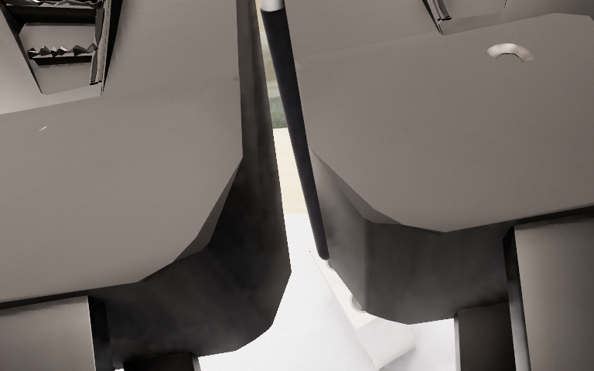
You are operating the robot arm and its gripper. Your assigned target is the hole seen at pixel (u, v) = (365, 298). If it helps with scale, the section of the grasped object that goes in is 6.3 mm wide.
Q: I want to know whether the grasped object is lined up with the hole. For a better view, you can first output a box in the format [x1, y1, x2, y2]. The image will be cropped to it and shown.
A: [290, 190, 440, 340]
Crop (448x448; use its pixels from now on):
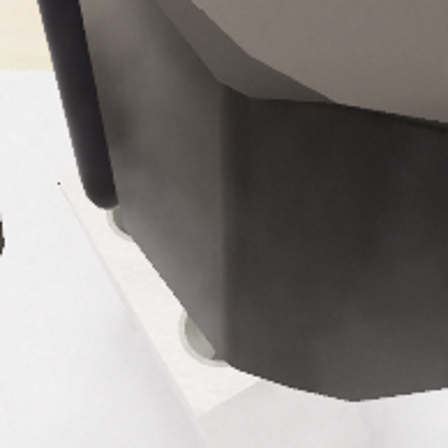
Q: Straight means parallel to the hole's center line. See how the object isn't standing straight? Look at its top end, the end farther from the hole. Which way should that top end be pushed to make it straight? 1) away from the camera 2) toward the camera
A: 1
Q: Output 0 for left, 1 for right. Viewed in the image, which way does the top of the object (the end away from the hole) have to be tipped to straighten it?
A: 0
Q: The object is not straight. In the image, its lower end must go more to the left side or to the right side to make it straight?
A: right
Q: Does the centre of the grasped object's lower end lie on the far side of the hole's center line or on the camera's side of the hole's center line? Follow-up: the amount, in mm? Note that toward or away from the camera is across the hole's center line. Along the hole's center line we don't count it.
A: 14.8 mm to the far side
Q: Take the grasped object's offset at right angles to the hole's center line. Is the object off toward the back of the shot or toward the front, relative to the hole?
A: Toward the back
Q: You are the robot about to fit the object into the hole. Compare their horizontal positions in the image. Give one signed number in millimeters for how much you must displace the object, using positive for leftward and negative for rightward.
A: -6.6 mm
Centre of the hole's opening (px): (224, 324)
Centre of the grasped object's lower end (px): (109, 201)
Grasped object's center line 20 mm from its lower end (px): (89, 103)
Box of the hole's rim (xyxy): [184, 288, 264, 361]
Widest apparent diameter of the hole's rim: 82 px
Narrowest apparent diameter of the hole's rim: 72 px
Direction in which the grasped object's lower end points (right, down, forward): [0.16, 0.69, 0.70]
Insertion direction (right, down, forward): [0.32, 0.67, 0.67]
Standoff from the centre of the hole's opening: 13.6 mm
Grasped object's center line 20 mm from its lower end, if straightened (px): (62, 106)
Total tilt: 9°
